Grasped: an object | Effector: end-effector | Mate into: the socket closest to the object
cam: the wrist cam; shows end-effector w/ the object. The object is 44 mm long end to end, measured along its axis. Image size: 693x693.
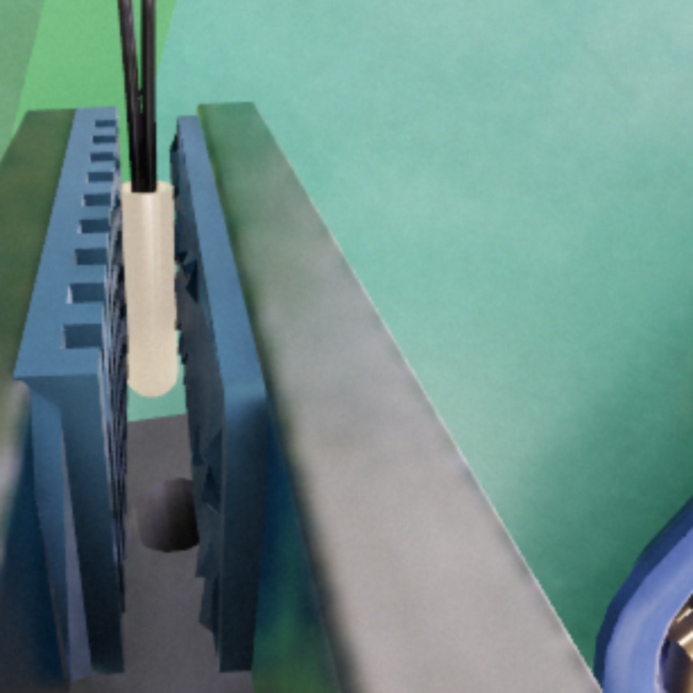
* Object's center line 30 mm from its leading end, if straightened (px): [106, 126]
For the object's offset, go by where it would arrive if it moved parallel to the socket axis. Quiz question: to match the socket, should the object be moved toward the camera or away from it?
Away from it
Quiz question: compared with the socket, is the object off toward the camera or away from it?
Toward it
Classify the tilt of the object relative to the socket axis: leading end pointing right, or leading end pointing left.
Left
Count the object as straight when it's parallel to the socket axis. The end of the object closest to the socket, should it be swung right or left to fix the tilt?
It should be swung right.
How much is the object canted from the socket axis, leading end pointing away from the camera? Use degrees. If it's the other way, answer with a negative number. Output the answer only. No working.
-4
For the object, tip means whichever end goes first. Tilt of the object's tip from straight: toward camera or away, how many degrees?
Toward, 4°
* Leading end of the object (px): [152, 387]
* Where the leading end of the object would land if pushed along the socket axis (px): [175, 519]
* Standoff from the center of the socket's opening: 0.019 m
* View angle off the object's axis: 59°
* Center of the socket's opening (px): [174, 513]
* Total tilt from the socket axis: 8°
